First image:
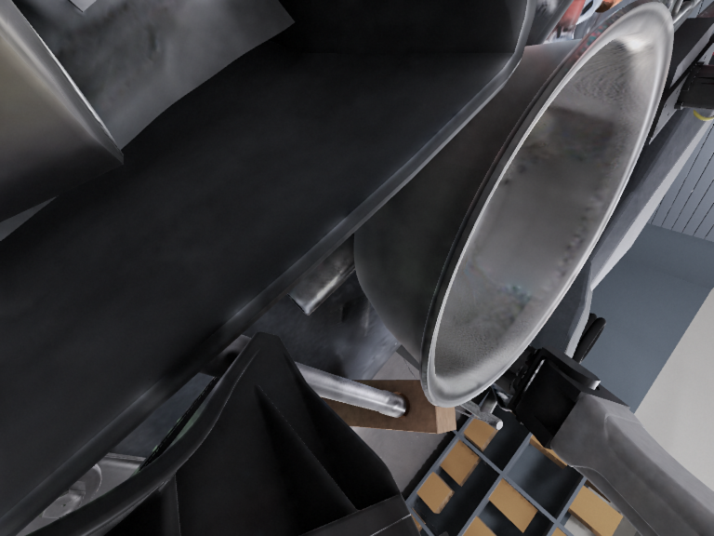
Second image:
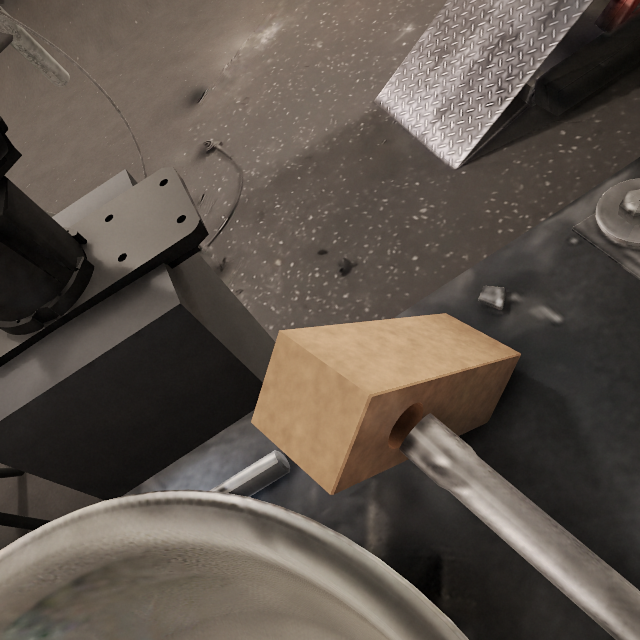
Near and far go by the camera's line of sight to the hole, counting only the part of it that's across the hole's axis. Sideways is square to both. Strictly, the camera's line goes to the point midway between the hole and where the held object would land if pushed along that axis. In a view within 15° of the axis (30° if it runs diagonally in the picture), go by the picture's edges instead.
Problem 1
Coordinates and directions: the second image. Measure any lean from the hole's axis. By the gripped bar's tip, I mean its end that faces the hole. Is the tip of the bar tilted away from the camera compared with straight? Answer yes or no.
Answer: no
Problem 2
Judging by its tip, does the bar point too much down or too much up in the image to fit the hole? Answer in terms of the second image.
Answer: up
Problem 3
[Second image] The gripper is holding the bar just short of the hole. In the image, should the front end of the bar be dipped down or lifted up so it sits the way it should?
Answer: down
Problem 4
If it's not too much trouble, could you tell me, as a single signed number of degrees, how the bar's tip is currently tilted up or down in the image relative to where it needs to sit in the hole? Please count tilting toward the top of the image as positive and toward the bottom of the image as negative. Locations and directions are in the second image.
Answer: +5°
